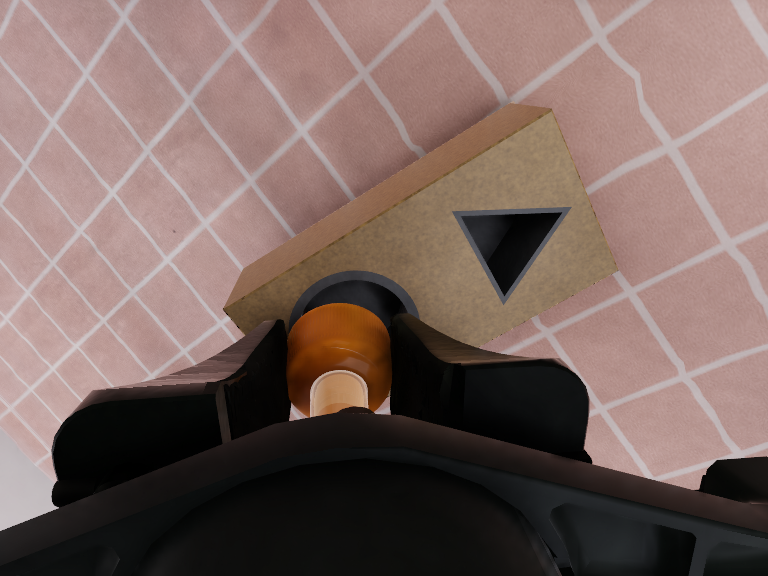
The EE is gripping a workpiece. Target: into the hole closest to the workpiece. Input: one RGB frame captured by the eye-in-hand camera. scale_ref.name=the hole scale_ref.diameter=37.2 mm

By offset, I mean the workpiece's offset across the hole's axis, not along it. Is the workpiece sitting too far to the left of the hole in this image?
Yes
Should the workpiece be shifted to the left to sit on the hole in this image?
No
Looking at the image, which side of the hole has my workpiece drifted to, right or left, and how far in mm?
Left, 5 mm
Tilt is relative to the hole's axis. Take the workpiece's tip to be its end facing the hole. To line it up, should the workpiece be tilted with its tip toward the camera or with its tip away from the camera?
Tilt it 4° with its tip away from the camera.
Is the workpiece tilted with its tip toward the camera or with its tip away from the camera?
It's tilted 4° with its tip toward the camera.
